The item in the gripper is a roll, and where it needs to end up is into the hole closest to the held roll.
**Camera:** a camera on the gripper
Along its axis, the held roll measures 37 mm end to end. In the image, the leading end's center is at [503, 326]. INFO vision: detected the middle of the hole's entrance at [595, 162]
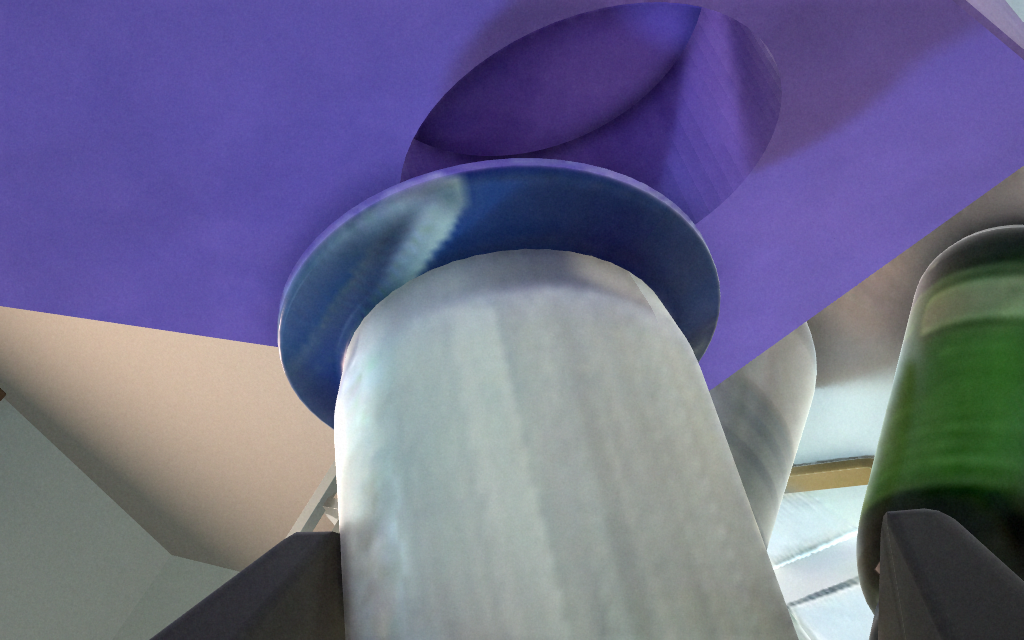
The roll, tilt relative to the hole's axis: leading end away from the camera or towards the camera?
away
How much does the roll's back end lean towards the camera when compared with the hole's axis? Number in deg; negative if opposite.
10
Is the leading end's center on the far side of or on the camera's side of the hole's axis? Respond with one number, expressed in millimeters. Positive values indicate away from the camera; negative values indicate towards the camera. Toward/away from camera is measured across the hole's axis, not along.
-3.5
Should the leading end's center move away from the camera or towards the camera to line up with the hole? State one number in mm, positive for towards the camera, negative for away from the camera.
-3.5
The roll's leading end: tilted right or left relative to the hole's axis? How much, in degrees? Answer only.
5 deg right
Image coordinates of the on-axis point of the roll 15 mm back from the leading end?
[544, 512]
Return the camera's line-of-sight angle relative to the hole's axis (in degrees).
54
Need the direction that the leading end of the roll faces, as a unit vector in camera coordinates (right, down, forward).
[-0.17, -0.75, 0.64]
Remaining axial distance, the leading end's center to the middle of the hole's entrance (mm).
12.6 mm
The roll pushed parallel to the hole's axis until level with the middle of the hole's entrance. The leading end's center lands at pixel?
[455, 191]
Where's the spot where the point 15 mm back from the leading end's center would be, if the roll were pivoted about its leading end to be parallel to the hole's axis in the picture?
[573, 521]
